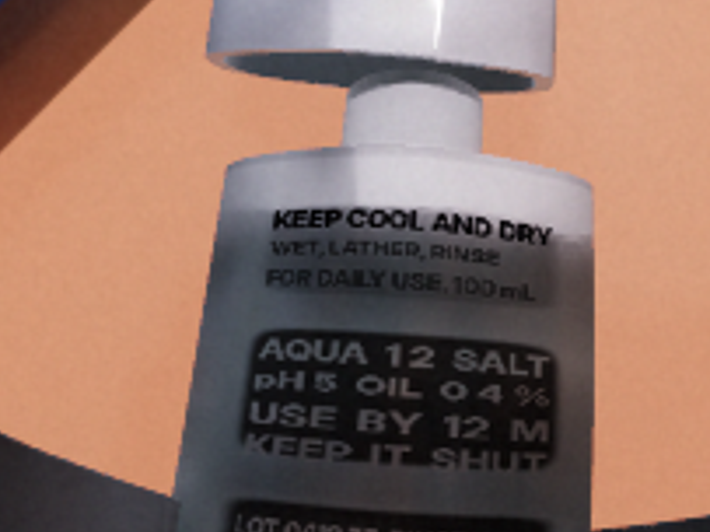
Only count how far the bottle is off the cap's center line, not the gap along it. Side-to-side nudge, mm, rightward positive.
-5.3 mm
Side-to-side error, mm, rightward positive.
5.3 mm
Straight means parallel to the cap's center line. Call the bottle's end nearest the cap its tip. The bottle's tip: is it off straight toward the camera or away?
Away, by 17°.
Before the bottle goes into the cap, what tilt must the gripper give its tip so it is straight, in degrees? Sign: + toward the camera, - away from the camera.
+17°
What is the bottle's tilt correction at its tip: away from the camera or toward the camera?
The tip needs 17° toward the camera.
